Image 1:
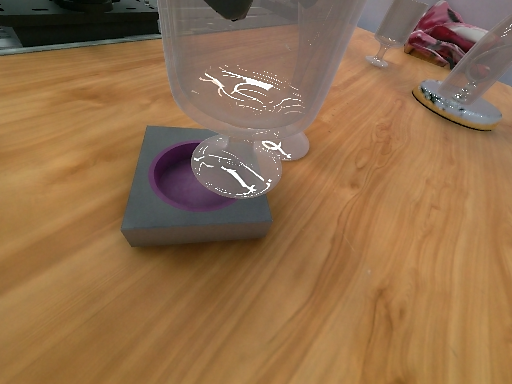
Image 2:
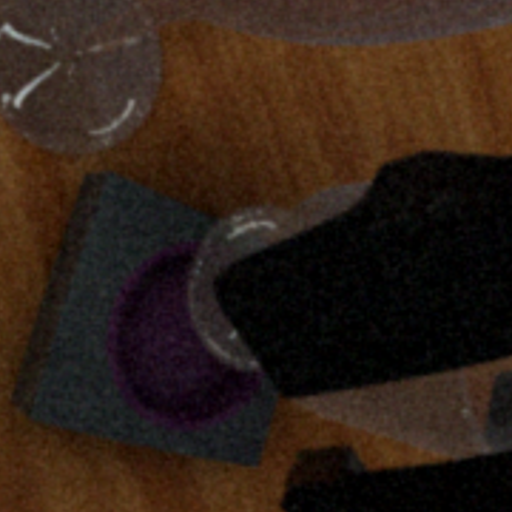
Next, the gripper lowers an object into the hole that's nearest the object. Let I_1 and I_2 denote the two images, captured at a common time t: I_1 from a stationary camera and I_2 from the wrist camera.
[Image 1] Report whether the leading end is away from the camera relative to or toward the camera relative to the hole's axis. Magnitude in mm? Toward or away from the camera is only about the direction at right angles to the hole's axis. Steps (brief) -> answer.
Image 1: leading end at [237, 164], hole at [202, 170]
Image 2: leading end at [258, 288], hole at [196, 337]
Let g be the gap along the axis, d the offset away from image 1's camera, and s the offset to the right in image 1
s ≈ 23.0 mm
In image 1 it looks 4.1 mm out along the axis: 0.69 g + 0.72 d - 0.08 s = 4.1
In image 2 it looks 15.9 mm out along the axis: 0.53 g - 0.84 d + 0.12 s = 15.9
Solving: g = 15.0 mm, d = -6.2 mm
Answer: toward, 6.2 mm
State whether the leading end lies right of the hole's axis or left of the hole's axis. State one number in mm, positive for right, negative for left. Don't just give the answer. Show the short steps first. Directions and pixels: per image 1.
Leading end at [237, 164], hole at [202, 170]
Gap along the axis ≈ 15.1 mm
Pushed straight in, it lands at [235, 180]
Its miss has a component of 33.6 px right
Scale that way ≈ 1.46 px/mm
Offset = 33.6 / 1.46 = 23.0 mm
Answer: +23.0
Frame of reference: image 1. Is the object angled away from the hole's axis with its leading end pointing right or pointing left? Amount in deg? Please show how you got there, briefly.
Leading end at [237, 164]
50 mm back along its center line: [249, 84]
If it were straight, that would be at [251, 85]
The difference has a component of 2.0 px left
At about 2.2 px/mm, that's 2.0 / 2.2 = 0.9 mm
Its tail end leans asin(0.9 / 50) = 1° that way, so its leading end points right
Answer: right, 1 degree
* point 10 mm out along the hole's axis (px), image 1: [202, 160]
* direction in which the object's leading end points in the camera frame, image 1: [-0.17, 0.63, 0.76]
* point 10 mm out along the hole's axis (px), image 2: [211, 341]
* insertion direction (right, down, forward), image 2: [-0.61, 0.12, 0.78]
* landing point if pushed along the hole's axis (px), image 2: [234, 285]
